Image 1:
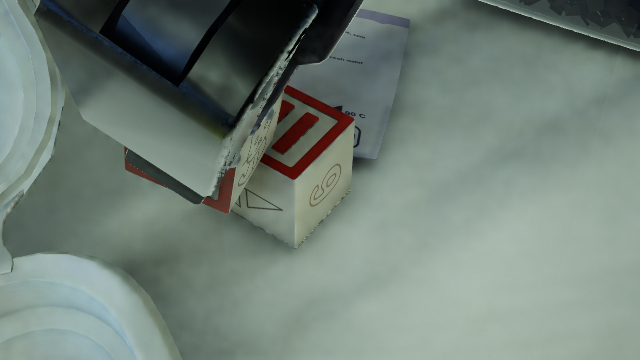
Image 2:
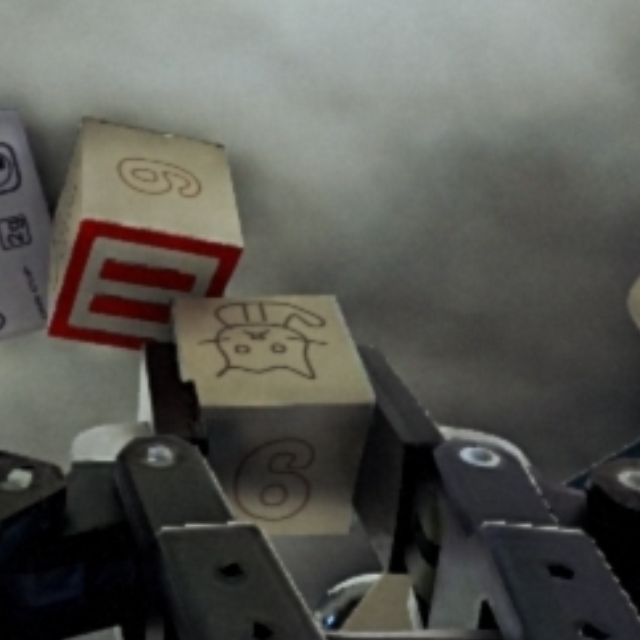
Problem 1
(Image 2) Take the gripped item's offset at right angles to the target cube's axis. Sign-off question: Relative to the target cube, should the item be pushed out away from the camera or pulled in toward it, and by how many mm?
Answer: In toward the camera, 17.7 mm
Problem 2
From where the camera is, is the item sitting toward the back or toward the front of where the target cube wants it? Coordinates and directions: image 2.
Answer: back
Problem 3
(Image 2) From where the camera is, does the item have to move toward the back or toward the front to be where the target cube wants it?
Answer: front
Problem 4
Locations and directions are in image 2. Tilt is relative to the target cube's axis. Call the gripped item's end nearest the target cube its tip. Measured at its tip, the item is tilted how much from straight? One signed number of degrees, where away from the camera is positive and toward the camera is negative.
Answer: +10°
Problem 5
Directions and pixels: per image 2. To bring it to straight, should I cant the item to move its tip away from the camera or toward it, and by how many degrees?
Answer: Tip toward the camera, 10°
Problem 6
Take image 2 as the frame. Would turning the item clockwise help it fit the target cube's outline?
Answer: Yes.
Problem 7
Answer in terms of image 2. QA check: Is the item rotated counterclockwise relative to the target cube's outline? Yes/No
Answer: Yes
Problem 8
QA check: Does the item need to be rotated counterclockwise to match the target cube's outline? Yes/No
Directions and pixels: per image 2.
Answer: No
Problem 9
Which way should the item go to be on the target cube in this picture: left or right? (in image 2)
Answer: left
